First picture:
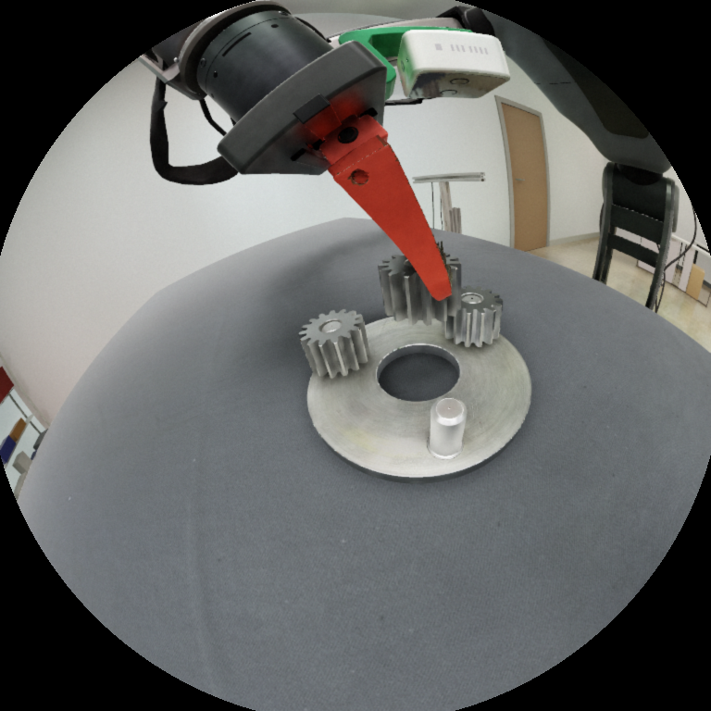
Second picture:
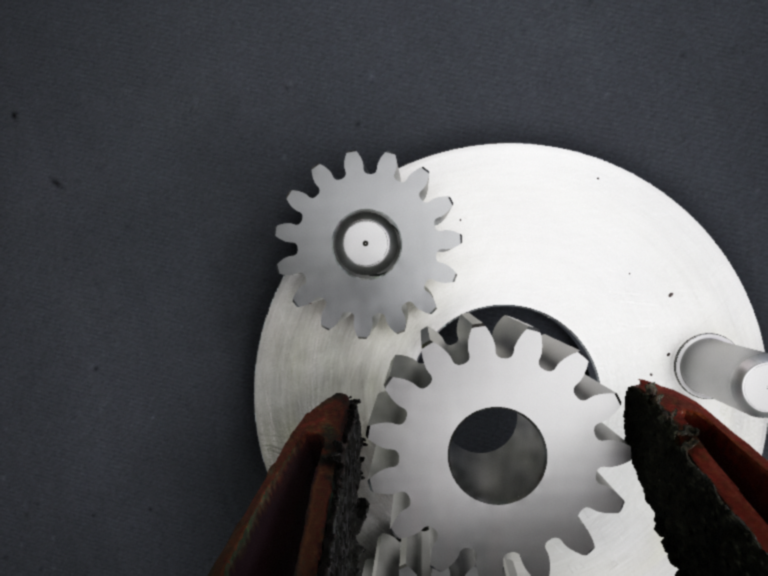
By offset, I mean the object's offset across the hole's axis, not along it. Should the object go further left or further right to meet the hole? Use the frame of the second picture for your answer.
right
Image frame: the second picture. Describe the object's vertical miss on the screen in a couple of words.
Too far up
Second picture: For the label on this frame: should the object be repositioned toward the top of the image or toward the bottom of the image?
Bottom
